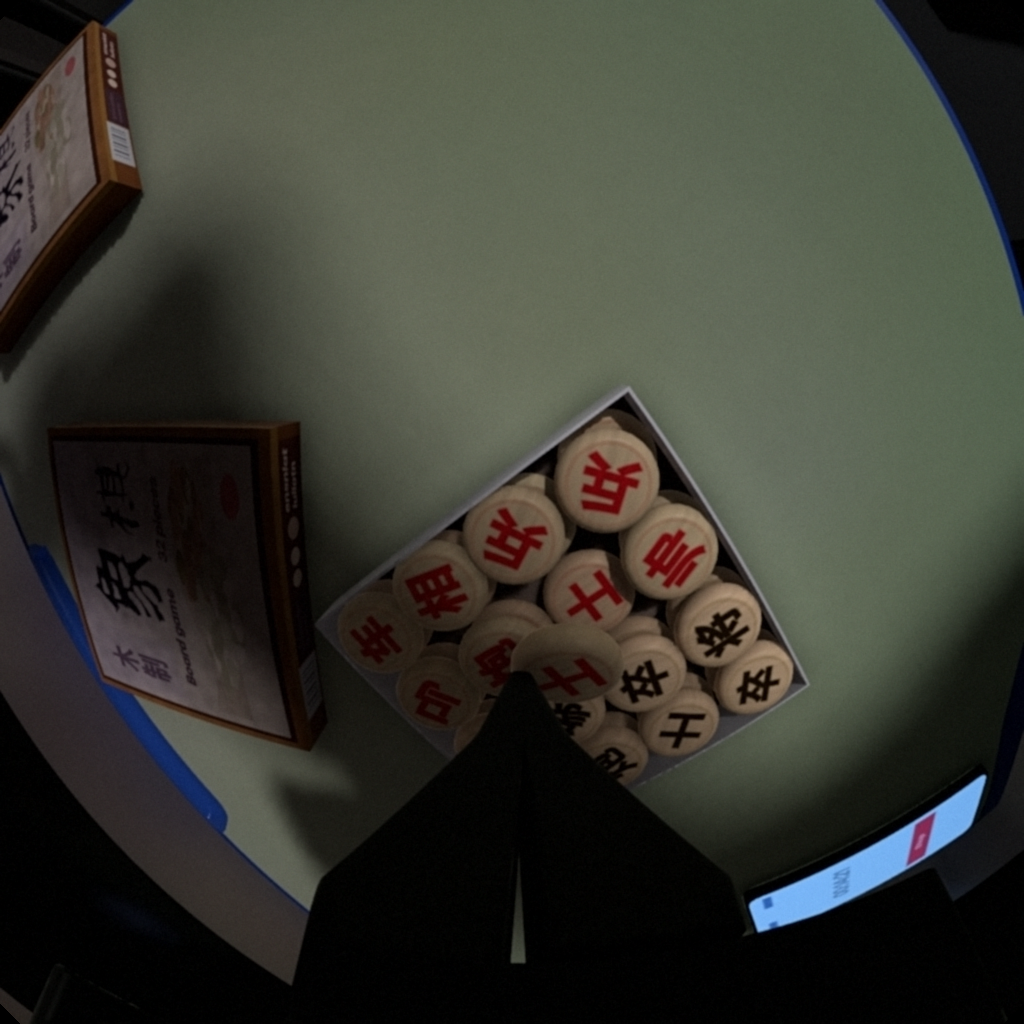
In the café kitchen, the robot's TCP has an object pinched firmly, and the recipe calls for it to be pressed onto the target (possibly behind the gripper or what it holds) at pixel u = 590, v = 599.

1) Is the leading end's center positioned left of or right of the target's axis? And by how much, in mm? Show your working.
Leading end at x=567, y=652, target at x=590, y=599
Gap along the axis ≈ 23.9 mm
Pushed straight on, it lands at x=565, y=607
Its miss has a component of 25.5 px left
Scale that way ≈ 3.51 px/mm
Offset = 25.5 / 3.51 = 7.3 mm
=> Left, 7.3 mm

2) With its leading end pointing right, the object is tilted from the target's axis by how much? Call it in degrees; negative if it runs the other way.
4

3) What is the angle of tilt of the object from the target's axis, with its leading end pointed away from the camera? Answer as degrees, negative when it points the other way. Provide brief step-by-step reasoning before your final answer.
If it were straight, the object would be seen about 33° from end-on
It's seen about 54° from end-on
Its back end leans 54 - 33 = 21° away from the camera, so its leading end points toward the camera
=> -21

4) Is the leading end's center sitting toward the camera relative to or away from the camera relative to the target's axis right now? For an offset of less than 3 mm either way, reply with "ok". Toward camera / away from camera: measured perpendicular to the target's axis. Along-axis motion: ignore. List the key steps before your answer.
Leading end at x=567, y=652, target at x=590, y=599
Gap along the axis ≈ 23.9 mm
Pushed straight on, it lands at x=565, y=607
Its miss has a component of 5.1 px away from the camera
Scale that way ≈ 3.12 px/mm
Offset = 5.1 / 3.12 = 1.6 mm
=> ok

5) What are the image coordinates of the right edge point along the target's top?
x=633, y=594

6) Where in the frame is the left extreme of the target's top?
x=546, y=604

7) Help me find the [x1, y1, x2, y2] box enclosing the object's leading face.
[515, 619, 619, 680]

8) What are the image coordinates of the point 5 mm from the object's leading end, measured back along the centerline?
x=567, y=669

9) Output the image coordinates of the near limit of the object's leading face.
x=561, y=619

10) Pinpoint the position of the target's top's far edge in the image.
x=593, y=636

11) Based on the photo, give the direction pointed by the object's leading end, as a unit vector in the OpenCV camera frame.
[0.09, -0.61, 0.79]
